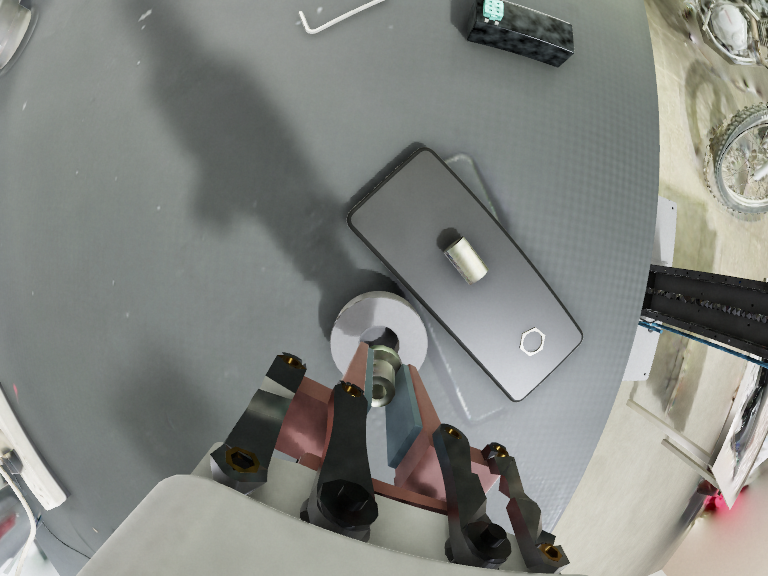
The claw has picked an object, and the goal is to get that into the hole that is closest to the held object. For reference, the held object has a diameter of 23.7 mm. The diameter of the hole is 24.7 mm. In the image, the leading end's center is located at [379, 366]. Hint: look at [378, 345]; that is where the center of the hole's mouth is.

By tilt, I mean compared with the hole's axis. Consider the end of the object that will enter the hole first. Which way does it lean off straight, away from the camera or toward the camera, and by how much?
Toward the camera, 3°

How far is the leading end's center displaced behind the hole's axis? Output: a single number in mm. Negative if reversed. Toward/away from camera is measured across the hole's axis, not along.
1.5

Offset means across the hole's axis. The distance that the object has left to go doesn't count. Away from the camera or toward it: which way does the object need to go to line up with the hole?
toward
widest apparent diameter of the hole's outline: 42 px
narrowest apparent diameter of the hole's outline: 39 px
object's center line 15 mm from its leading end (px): [377, 379]
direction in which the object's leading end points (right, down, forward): [0.03, -0.19, 0.98]
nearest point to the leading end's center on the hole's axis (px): [379, 364]
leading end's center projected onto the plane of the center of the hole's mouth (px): [378, 347]
